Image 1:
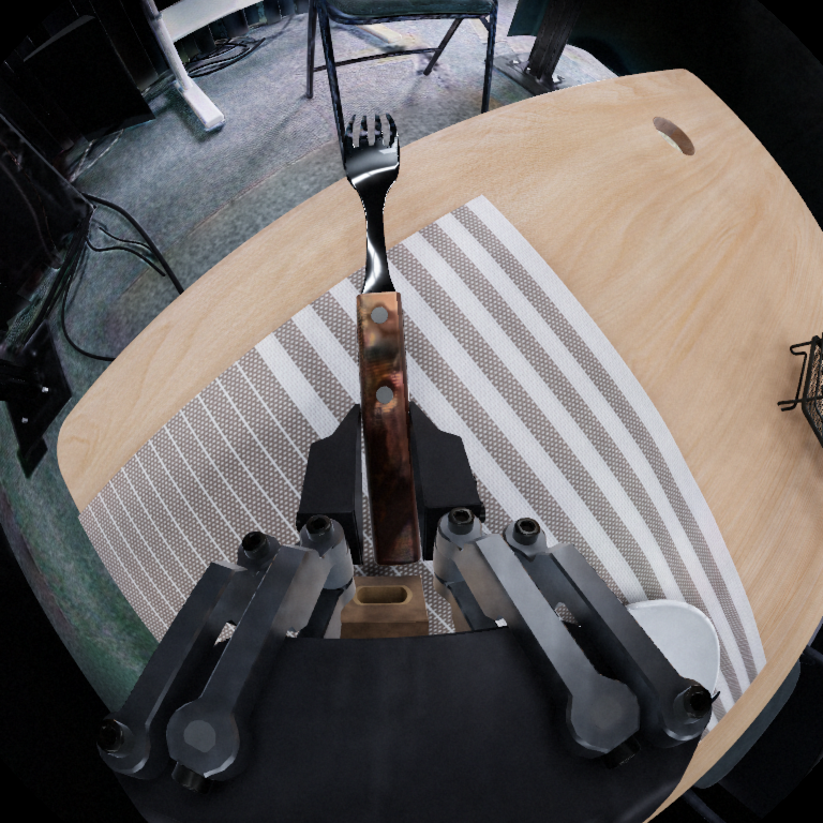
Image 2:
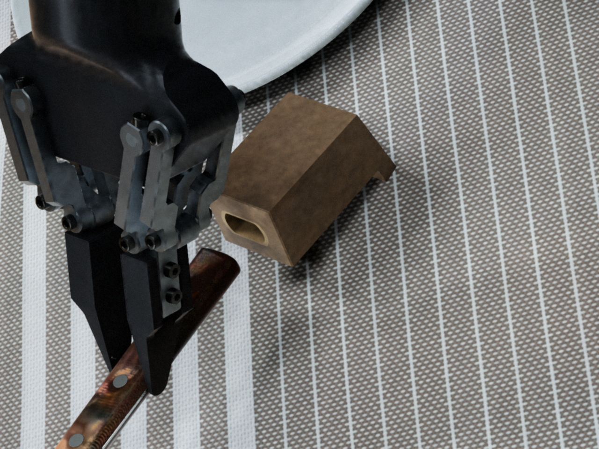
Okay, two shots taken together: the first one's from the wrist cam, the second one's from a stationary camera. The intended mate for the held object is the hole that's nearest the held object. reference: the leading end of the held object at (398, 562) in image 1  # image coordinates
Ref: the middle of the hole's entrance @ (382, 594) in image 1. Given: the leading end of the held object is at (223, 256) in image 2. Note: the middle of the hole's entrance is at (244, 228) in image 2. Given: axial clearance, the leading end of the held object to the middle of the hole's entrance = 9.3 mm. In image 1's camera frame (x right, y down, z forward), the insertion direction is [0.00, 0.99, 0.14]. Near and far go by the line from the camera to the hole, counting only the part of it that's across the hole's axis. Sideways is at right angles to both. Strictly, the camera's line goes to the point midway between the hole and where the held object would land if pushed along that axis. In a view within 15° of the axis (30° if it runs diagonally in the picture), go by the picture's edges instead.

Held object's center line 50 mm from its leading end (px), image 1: (387, 433)
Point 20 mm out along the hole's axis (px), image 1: (380, 549)
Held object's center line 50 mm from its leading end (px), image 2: (147, 359)
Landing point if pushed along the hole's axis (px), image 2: (239, 238)
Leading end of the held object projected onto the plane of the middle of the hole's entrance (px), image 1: (398, 582)
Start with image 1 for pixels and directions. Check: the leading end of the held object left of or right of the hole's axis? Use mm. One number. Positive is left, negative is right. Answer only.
-6.4
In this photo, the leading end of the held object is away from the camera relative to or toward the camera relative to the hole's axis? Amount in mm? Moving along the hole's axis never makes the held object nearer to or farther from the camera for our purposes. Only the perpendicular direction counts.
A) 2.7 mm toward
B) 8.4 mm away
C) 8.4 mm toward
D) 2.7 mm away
B
